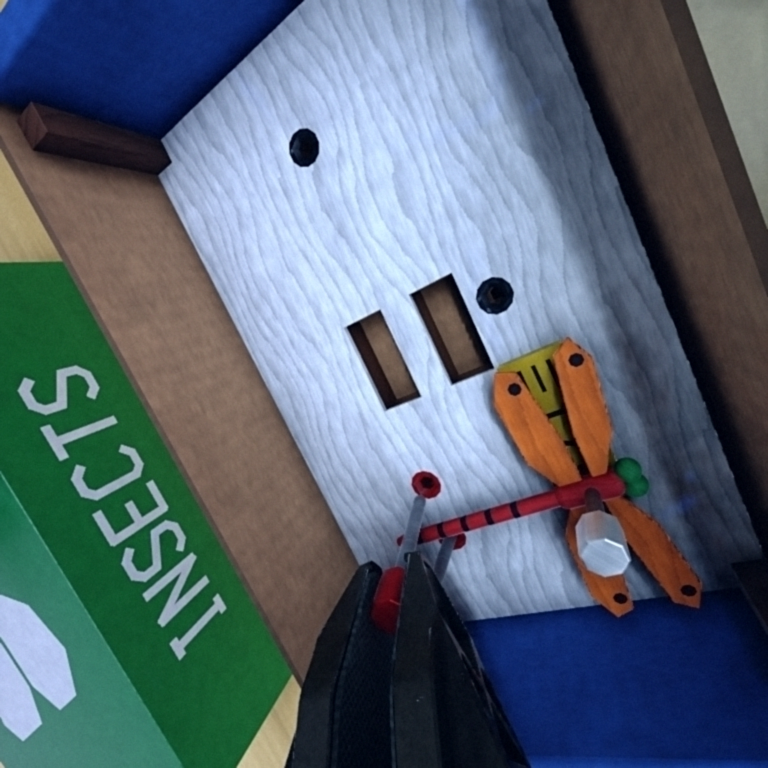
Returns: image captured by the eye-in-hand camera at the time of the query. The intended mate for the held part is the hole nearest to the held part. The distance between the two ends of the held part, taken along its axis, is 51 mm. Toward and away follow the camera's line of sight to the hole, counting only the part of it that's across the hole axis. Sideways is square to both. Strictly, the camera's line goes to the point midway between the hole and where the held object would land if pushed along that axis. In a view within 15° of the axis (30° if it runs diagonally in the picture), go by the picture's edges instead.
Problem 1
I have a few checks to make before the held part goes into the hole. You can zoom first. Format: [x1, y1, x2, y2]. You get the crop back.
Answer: [380, 470, 480, 570]
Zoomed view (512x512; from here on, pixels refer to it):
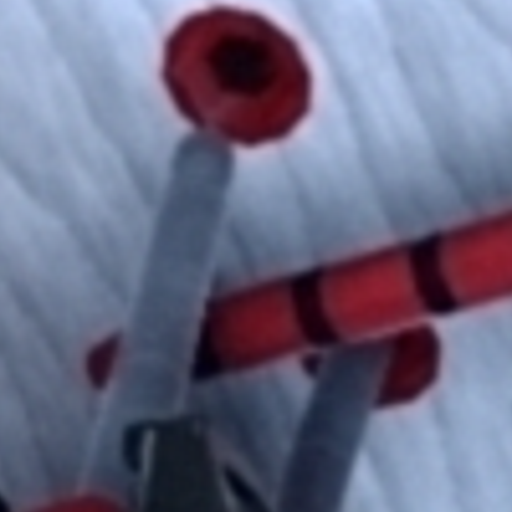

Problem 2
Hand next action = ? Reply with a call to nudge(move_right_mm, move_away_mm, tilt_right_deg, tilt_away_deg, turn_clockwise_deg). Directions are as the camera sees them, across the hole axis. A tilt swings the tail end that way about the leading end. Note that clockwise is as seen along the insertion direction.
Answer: nudge(-0.2, -2.7, -7, 5, 0)
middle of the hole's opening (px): (236, 76)
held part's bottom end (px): (209, 136)
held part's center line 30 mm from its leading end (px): (134, 436)
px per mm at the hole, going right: 15.8
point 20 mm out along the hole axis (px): (146, 250)
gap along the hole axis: 3.3 mm
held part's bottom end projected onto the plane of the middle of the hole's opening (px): (223, 110)
